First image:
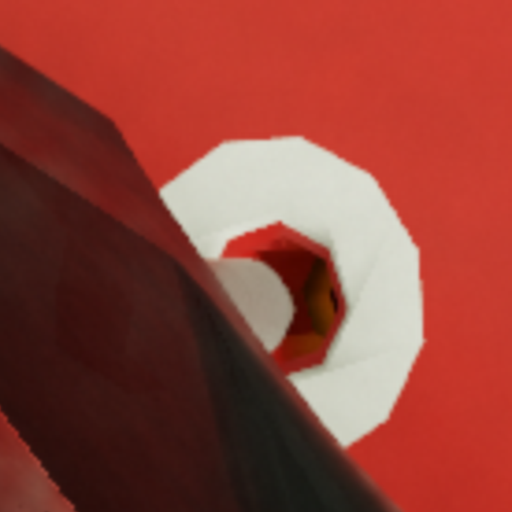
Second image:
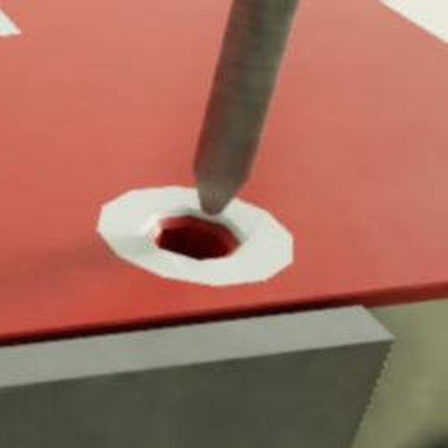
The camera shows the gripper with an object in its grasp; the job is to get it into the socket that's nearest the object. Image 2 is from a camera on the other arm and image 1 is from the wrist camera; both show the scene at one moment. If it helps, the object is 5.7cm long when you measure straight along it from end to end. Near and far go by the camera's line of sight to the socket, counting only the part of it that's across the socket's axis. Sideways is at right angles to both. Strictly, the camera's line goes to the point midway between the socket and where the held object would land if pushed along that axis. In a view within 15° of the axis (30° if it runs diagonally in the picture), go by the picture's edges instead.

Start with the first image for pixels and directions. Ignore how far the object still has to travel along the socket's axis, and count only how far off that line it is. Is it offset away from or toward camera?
Toward
